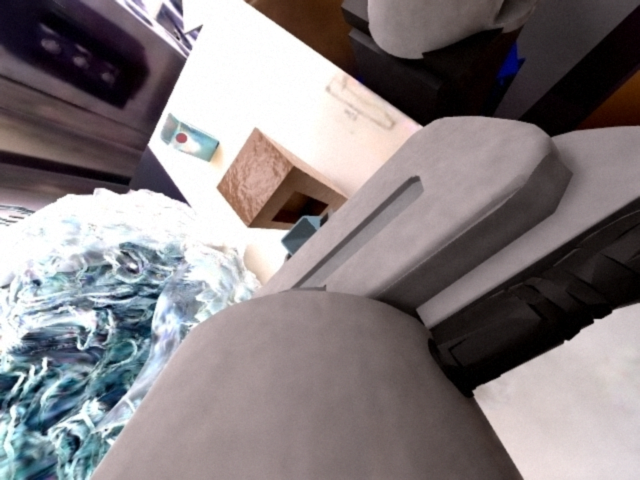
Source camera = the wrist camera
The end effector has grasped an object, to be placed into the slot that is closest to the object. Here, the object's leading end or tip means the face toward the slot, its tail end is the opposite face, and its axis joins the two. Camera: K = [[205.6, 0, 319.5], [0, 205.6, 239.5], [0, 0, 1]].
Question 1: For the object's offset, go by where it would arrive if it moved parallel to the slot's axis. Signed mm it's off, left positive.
5.7 mm
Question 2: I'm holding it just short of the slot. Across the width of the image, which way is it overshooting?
To the left.
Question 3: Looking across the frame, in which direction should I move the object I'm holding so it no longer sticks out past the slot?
To the right.
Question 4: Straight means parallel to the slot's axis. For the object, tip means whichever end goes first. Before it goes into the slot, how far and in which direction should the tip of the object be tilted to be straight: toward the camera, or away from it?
6° away from the camera
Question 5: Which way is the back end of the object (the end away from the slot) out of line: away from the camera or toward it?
Away from the camera
